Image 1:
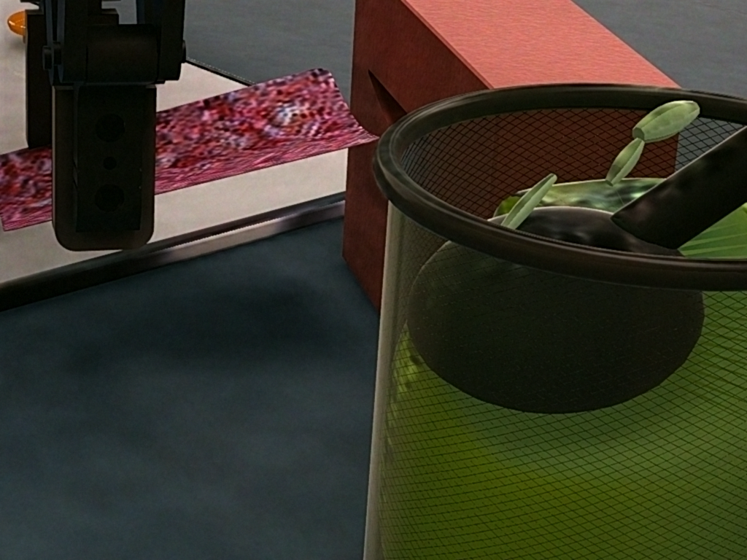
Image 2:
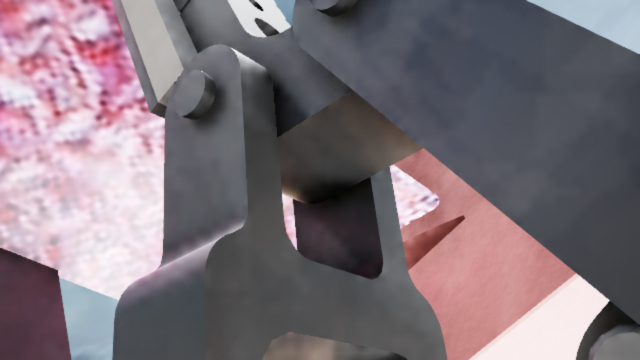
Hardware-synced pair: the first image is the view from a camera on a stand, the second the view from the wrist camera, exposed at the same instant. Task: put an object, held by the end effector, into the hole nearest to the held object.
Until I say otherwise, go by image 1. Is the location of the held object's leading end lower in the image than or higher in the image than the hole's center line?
Higher
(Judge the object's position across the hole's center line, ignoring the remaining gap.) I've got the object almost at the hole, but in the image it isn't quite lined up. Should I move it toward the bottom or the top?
bottom
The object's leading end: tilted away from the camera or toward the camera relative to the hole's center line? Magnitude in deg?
Toward, 4.8°
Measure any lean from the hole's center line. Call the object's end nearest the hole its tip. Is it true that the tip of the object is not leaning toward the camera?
No
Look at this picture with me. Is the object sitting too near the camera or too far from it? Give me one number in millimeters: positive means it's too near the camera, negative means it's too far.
-2 mm
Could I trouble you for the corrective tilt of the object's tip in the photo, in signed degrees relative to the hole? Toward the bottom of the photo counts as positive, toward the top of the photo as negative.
+12.4°
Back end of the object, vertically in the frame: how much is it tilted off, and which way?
12.4°, down
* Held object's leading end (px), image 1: (355,112)
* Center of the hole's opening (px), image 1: (398,121)
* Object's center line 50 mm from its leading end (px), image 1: (154,164)
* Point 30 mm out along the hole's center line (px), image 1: (276,125)
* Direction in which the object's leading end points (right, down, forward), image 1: [0.95, -0.26, 0.16]
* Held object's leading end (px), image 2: (351,275)
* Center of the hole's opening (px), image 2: (367,286)
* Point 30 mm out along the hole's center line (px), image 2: (275,259)
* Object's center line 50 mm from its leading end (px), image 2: (158,174)
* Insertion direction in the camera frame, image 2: [0.67, 0.29, 0.68]
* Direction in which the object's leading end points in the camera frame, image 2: [0.73, 0.44, 0.52]
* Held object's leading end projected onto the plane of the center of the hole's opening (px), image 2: (379,284)
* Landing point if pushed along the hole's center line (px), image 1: (395,110)
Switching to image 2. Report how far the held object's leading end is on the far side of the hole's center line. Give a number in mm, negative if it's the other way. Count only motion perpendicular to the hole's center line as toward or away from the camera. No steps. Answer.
-3
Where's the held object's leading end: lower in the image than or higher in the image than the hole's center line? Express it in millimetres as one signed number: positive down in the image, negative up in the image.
-1
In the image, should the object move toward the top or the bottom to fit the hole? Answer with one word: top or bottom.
bottom
